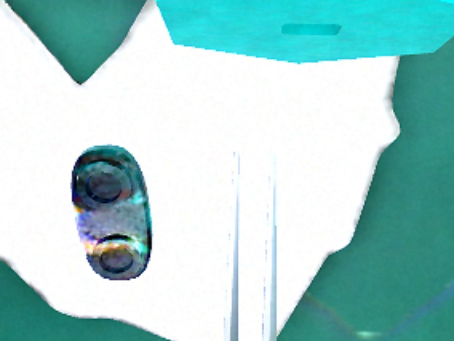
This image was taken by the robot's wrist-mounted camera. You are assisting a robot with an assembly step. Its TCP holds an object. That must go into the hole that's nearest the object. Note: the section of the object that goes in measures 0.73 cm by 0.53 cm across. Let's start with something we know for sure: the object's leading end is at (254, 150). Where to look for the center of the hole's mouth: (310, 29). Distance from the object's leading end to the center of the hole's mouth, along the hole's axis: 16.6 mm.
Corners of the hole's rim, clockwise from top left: (282, 23), (342, 24), (337, 35), (280, 34)
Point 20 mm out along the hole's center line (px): (304, 177)
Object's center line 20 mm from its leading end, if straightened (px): (249, 293)
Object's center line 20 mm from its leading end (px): (250, 293)
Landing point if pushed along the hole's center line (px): (258, 29)

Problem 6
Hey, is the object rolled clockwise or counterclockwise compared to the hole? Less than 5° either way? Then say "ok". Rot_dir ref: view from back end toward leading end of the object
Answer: Counterclockwise

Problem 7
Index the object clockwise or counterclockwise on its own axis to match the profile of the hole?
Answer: Clockwise
